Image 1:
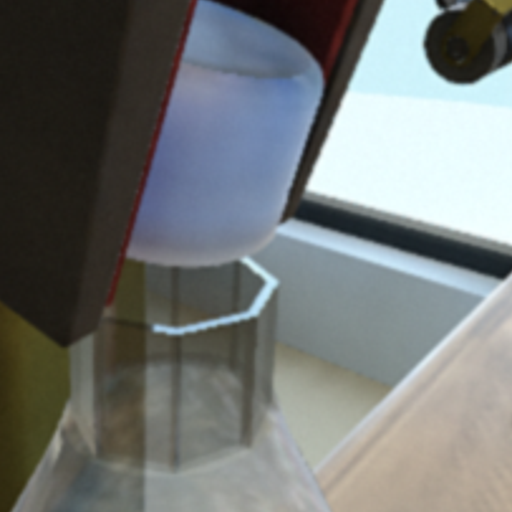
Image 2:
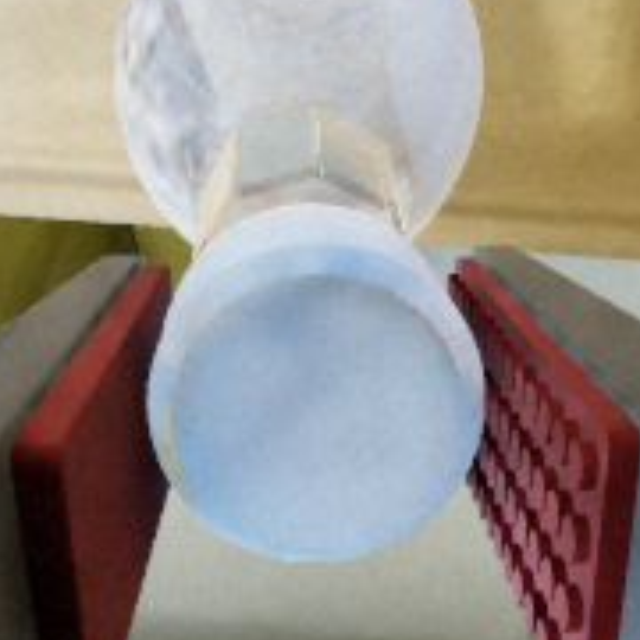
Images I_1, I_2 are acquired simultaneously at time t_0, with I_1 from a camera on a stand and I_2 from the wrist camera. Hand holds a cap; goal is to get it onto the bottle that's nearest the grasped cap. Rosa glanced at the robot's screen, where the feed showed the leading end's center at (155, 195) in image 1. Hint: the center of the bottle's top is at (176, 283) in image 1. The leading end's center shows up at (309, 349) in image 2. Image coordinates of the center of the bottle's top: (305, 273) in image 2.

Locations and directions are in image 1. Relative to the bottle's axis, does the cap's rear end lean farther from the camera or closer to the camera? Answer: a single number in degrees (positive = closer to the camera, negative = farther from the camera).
12

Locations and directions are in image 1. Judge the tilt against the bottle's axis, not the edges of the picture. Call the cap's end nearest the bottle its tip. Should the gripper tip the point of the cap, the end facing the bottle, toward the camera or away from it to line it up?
Toward the camera

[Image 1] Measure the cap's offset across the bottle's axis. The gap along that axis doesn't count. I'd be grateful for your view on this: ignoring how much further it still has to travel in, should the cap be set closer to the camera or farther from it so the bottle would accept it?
closer

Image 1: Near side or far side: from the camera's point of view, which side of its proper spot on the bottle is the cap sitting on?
Far side

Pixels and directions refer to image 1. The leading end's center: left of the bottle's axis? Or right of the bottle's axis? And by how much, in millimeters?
2.8 mm left

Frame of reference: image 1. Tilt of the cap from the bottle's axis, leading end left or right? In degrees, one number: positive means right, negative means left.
-13

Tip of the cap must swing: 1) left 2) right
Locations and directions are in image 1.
2
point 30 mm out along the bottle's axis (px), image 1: (181, 48)
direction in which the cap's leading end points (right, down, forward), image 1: [-0.33, 0.86, 0.40]
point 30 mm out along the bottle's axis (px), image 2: (308, 429)
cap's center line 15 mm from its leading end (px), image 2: (314, 392)
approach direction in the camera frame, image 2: [0.00, -0.64, 0.76]
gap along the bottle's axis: 11.3 mm
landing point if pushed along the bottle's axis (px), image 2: (308, 297)
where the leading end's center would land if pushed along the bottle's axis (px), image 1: (154, 277)

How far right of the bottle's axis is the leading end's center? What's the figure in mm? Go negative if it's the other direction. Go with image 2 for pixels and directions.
0.3
